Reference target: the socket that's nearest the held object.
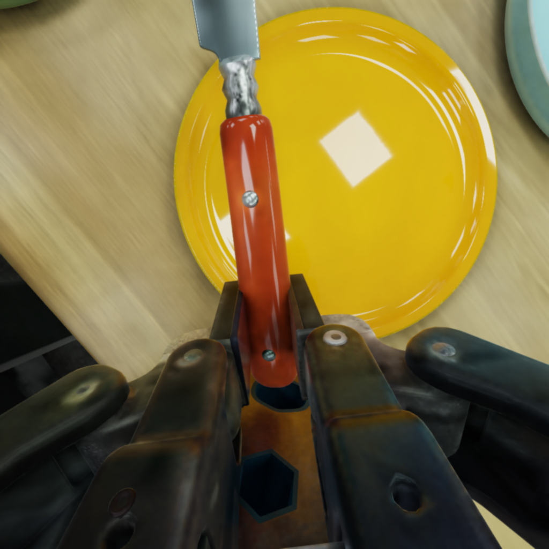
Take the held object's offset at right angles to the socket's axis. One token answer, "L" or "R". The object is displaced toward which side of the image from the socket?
L
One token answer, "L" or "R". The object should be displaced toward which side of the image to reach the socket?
R
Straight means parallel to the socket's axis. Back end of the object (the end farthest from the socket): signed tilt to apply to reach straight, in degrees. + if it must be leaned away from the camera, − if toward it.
4°
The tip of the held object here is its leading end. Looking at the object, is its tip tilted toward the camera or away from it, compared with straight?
away
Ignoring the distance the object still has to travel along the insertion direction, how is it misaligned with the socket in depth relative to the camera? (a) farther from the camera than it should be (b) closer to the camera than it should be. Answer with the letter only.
b
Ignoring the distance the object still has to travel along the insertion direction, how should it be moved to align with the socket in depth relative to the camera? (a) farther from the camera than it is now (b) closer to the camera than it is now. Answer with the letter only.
a
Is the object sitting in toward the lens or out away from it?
in
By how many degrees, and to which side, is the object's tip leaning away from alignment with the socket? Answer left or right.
13 degrees, right
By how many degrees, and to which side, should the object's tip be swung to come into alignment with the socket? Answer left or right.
13 degrees, left
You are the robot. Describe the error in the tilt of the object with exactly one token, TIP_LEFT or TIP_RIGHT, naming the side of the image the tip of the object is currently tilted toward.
TIP_RIGHT
